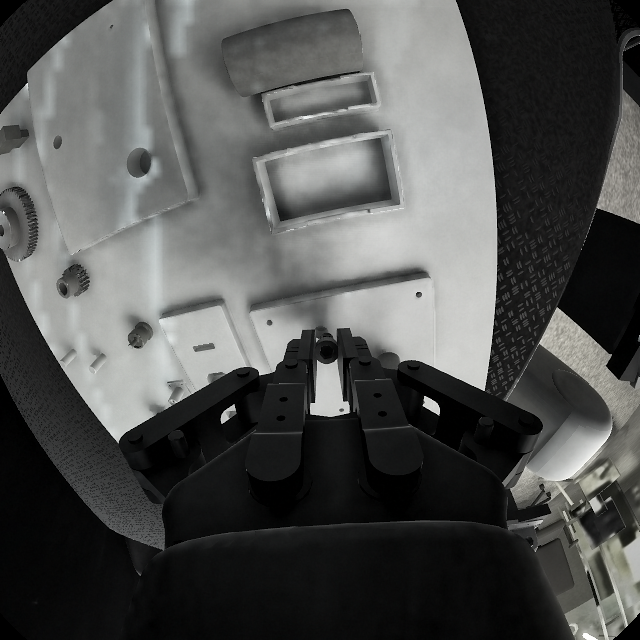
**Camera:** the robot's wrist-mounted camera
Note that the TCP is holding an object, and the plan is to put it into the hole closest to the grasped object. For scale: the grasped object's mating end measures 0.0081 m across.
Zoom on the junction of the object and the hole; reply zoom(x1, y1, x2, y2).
zoom(270, 310, 370, 410)
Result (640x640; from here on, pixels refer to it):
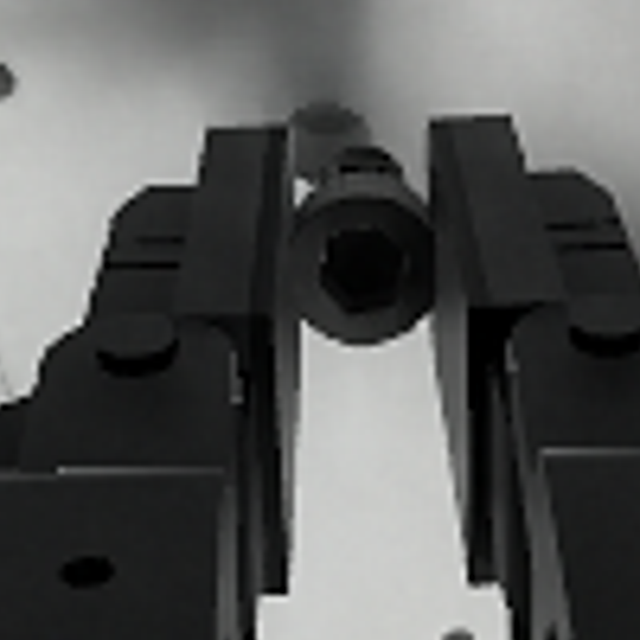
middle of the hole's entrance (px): x=325, y=145
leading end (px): x=362, y=187
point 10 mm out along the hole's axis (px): x=324, y=203
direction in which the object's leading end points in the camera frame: [0.02, -0.17, 0.98]
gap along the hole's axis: 4 mm
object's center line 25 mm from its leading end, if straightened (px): x=362, y=352
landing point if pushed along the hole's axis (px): x=362, y=164
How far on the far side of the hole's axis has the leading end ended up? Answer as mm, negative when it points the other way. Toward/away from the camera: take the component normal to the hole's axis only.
2
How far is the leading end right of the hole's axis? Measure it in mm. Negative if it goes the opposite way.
4
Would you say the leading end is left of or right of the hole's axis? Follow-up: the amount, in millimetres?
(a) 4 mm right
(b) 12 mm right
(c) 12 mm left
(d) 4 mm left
a
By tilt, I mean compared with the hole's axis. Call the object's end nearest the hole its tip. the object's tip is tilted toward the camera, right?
no
